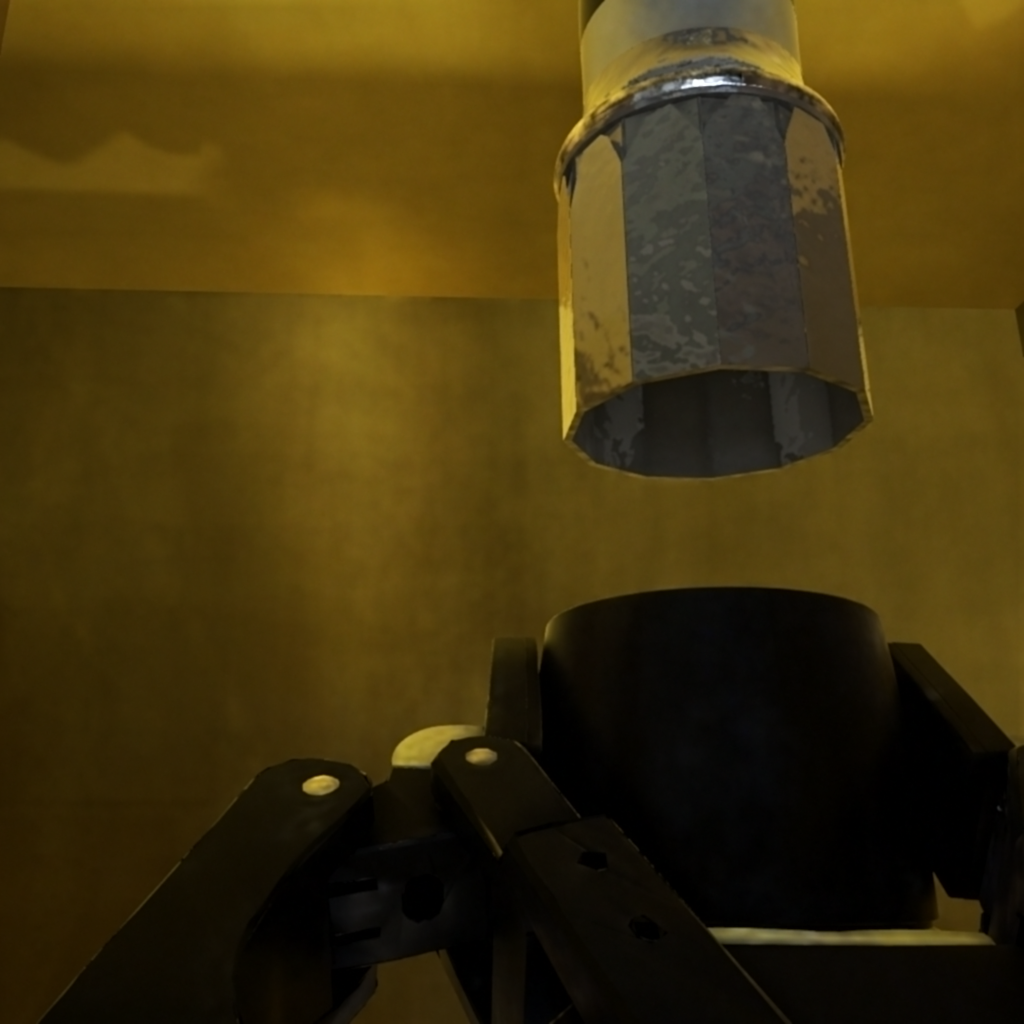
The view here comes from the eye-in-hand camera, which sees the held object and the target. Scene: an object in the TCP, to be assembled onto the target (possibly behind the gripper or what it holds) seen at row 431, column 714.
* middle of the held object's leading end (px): (708, 624)
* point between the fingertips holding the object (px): (695, 689)
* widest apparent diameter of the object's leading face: 336 px
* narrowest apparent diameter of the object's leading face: 70 px
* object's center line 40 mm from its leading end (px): (722, 897)
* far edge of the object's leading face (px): (712, 654)
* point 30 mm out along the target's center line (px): (728, 609)
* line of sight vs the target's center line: 68°
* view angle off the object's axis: 78°
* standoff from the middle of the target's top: 32 mm
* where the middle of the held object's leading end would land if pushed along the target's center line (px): (695, 433)
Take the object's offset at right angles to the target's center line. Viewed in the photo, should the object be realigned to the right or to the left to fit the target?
Right
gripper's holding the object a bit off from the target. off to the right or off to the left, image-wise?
to the left
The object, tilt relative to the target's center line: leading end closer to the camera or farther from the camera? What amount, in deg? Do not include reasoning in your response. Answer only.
farther, 1°
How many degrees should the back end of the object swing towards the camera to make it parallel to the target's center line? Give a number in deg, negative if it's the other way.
-1
